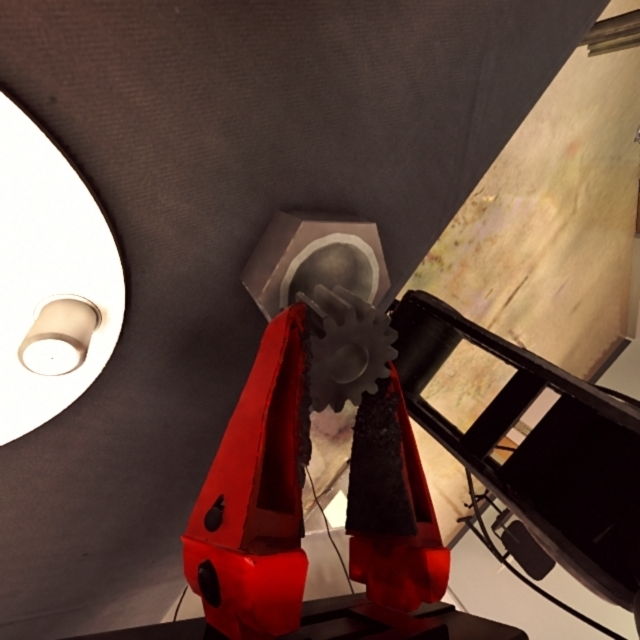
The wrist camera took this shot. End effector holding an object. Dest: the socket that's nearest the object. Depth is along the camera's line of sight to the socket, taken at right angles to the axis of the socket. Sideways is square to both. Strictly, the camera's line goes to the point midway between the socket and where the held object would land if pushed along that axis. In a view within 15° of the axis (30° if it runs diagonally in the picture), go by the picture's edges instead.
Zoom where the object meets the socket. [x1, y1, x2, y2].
[160, 170, 400, 410]
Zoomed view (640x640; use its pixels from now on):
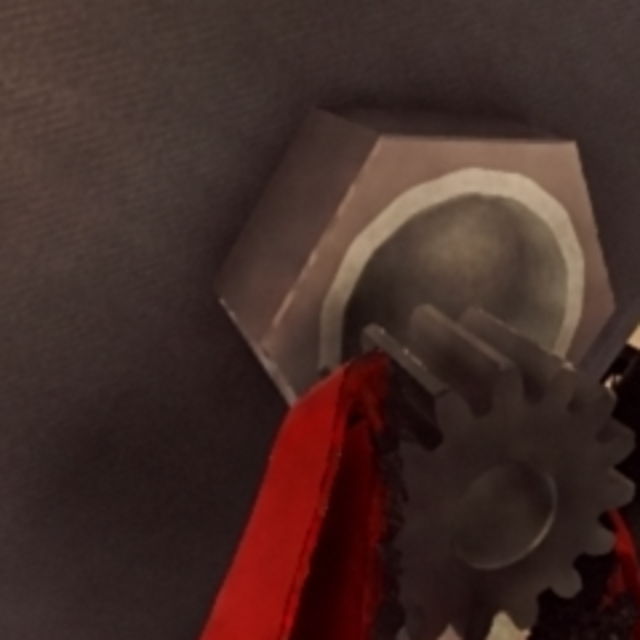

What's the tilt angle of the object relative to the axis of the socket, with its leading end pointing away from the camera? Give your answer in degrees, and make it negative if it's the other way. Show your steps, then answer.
Leading end at [425, 433]
20 mm back along its center line: [485, 497]
If it were straight, that would be at [495, 504]
The difference has a component of 11.5 px closer to the camera
At about 4.89 px/mm, that's 11.5 / 4.89 = 2.4 mm
Its tail end leans asin(2.4 / 20) = 7° that way, so its leading end points farther from the camera
Answer: 7
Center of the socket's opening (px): [461, 325]
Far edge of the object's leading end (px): [505, 495]
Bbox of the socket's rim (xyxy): [340, 194, 567, 440]
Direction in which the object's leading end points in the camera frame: [-0.41, -0.39, 0.83]
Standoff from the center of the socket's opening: 9.9 mm
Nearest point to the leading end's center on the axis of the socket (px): [495, 349]
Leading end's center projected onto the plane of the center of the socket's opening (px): [396, 405]
